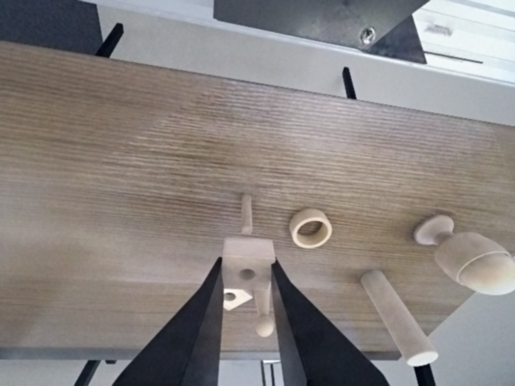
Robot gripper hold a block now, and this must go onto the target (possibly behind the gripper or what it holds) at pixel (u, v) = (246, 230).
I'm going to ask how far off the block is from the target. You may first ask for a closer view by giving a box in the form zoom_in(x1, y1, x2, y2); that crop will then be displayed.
zoom_in(200, 180, 300, 280)
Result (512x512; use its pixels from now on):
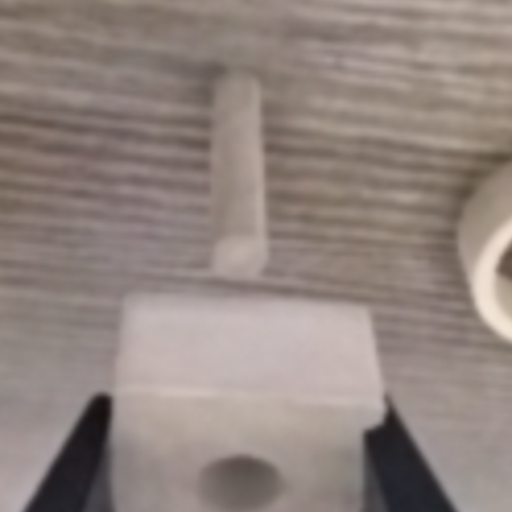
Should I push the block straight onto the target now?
Yes. It's lined up and straight, so guide it straight on.
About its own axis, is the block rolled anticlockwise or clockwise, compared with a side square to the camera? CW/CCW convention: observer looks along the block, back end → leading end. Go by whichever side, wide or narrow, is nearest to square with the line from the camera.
Clockwise
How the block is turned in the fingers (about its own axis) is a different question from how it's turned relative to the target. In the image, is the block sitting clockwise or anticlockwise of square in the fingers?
clockwise
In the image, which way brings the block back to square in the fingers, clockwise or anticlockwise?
anticlockwise
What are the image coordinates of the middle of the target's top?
(238, 259)
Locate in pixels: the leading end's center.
(237, 381)
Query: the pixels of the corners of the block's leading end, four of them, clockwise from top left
(125, 288), (373, 304), (335, 462), (111, 453)
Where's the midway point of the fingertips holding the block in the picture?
(247, 429)
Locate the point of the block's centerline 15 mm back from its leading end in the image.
(239, 481)
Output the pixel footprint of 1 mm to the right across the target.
6.8
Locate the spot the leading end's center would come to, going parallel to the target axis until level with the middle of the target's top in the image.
(236, 257)
